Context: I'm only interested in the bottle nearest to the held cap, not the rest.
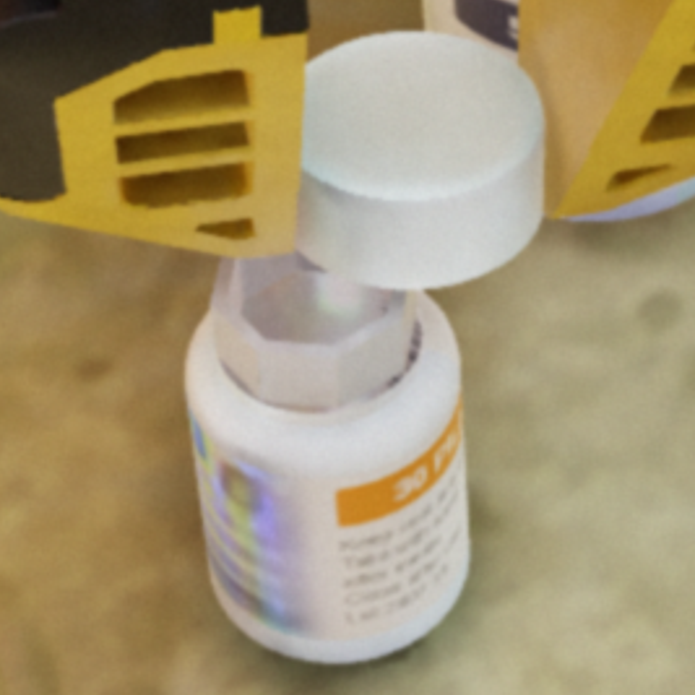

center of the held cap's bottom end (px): (410, 205)
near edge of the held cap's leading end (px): (419, 293)
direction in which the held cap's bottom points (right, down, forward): [0.05, 0.73, 0.68]
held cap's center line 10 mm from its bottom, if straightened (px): (405, 128)
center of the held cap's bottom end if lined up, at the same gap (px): (310, 244)
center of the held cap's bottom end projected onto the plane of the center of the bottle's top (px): (413, 243)
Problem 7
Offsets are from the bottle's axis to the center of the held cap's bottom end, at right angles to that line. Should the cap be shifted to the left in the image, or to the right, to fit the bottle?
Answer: It should be shifted to the left.
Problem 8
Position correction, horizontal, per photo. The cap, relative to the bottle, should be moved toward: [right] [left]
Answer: Left
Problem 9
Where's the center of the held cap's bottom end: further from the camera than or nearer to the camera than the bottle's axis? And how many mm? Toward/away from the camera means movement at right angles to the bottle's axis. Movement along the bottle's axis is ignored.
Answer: further, 3.8 mm
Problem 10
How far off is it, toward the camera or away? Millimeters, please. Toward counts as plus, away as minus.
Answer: -3.8 mm
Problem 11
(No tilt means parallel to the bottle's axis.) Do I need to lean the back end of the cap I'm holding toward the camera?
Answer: Yes.
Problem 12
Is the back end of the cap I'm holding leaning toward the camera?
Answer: No.
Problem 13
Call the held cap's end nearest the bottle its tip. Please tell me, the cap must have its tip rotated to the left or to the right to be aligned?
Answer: To the right.
